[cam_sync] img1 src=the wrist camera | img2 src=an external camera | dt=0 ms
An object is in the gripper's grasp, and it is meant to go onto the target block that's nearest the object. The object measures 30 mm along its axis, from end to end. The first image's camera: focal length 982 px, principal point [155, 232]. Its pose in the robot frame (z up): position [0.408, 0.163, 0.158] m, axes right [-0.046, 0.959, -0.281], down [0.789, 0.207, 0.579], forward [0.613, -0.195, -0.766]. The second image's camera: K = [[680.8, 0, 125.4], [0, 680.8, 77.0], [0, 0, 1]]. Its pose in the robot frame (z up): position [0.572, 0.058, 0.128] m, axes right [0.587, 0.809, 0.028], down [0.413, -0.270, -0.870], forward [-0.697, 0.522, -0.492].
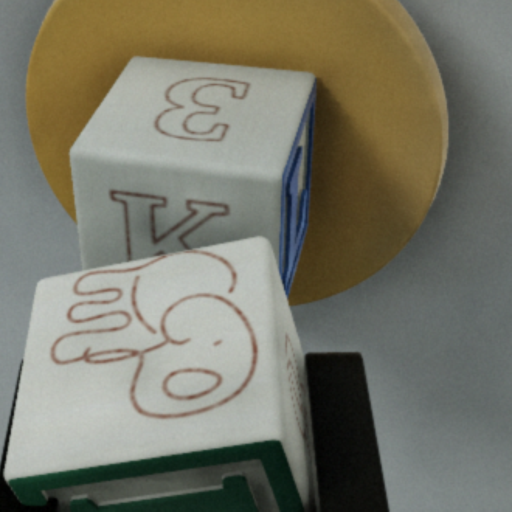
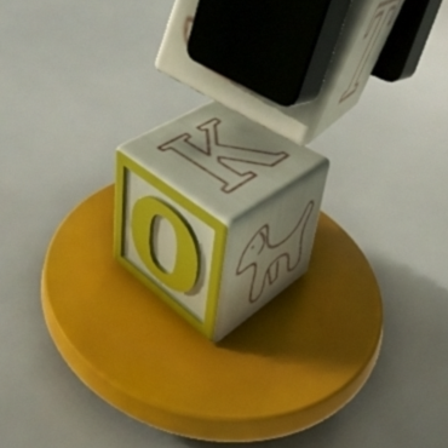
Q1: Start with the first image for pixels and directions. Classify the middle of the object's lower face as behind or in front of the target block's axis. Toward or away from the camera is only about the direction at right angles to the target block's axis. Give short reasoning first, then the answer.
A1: The first image: leading end at [180, 333], target block at [174, 250]
The second image: leading end at [258, 89], target block at [222, 151]
Let g be the gap along the axis, d the offset away from the first image's camera, and s the offset to the right in the first image
s ≈ 5.3 mm
In the first image it looks 9.8 mm out along the axis: 0.65 g + 0.76 d - 0.02 s = 9.8
In the second image it looks 12.3 mm out along the axis: 0.82 g - 0.48 d + 0.31 s = 12.3
Solving: g = 13.7 mm, d = 1.3 mm
Final answer: behind

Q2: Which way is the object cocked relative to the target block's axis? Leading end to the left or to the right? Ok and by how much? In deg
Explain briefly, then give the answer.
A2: Leading end at [180, 333]
20 mm back along its center line: [178, 458]
If it were straight, that would be at [136, 445]
The difference has a component of 44.4 px to the right
At about 8.5 px/mm, that's 44.4 / 8.5 = 5.2 mm
Its back end leans asin(5.2 / 20) = 15° that way, so its leading end points to the left
Final answer: left, 15°

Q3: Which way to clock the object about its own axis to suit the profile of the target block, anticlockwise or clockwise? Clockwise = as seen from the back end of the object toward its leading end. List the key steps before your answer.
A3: Across its leading end, its midline runs from [74, 352] to [292, 313]
Matched to the target block, that would run from [68, 335] to [295, 331]
So it's rolled about 13° anticlockwise
Final answer: clockwise
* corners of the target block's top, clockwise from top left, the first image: [65, 148], [283, 174], [276, 345], [84, 314]
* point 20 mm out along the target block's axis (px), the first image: [133, 343]
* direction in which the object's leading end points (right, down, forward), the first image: [0.03, -0.66, 0.75]
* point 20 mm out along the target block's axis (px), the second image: [233, 60]
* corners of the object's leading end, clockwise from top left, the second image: [150, 69], [223, 43], [356, 107], [304, 151]
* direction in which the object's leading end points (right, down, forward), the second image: [-0.27, 0.88, 0.39]
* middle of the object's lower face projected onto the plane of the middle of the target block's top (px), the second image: [249, 149]
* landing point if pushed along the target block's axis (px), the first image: [205, 270]

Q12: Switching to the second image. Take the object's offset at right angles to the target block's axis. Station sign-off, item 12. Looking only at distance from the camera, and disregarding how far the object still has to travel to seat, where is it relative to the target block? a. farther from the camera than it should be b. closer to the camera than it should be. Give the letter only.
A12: a

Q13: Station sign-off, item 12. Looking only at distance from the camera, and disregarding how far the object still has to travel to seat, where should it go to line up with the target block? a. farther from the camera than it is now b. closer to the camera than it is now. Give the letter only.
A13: b
